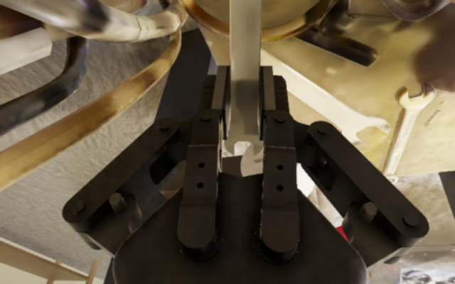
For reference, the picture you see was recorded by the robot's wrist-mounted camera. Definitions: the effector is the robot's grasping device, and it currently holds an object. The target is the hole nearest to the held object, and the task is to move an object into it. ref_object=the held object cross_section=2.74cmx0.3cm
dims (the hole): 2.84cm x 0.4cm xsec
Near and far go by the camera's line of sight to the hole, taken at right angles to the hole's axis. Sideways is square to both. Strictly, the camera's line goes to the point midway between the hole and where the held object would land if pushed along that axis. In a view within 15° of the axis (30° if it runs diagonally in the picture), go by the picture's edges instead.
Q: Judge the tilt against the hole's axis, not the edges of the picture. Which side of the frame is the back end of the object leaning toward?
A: Right
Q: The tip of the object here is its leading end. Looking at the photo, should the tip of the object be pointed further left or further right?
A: It should be pointed further right.
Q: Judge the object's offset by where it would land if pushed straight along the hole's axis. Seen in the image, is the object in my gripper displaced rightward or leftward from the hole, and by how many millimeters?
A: Leftward, 13.2 mm
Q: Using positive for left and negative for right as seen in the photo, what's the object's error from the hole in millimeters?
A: +13.2 mm
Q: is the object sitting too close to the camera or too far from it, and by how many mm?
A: too close to the camera, 13.8 mm
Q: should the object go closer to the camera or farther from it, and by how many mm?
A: farther from the camera, 13.8 mm
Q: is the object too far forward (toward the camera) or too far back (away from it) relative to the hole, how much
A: too far forward, 13.8 mm
